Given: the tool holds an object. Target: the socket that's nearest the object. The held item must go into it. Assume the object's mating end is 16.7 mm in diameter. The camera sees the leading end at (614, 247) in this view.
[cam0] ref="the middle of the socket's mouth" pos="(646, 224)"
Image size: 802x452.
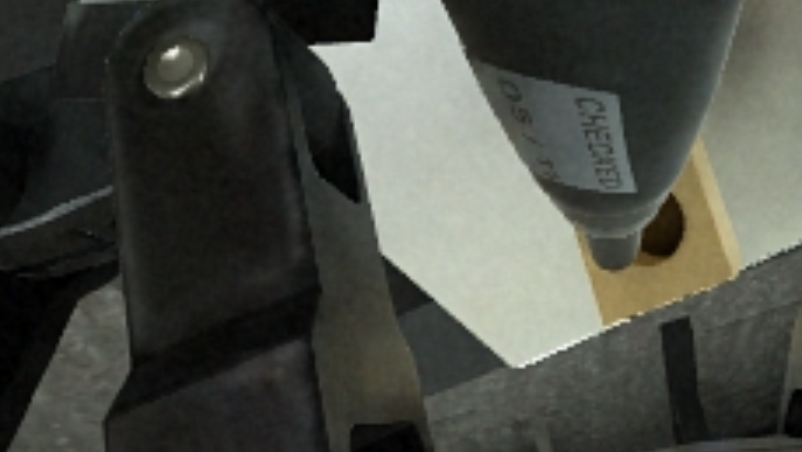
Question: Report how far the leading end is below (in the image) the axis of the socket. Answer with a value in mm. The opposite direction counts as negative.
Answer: 3.2

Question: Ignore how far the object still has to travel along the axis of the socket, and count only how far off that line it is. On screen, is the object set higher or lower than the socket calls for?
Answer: lower

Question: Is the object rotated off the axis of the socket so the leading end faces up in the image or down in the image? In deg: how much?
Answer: down, 24°

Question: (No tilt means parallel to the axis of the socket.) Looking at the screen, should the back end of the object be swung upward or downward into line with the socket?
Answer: downward
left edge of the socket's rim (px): (607, 224)
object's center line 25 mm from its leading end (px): (611, 195)
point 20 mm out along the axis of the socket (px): (632, 228)

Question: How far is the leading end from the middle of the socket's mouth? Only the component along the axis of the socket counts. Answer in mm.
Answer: Hard to tell from nearly end-on: about 24 to 50 mm. A side view would help.
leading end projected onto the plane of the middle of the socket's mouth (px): (636, 239)
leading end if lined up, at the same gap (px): (625, 230)
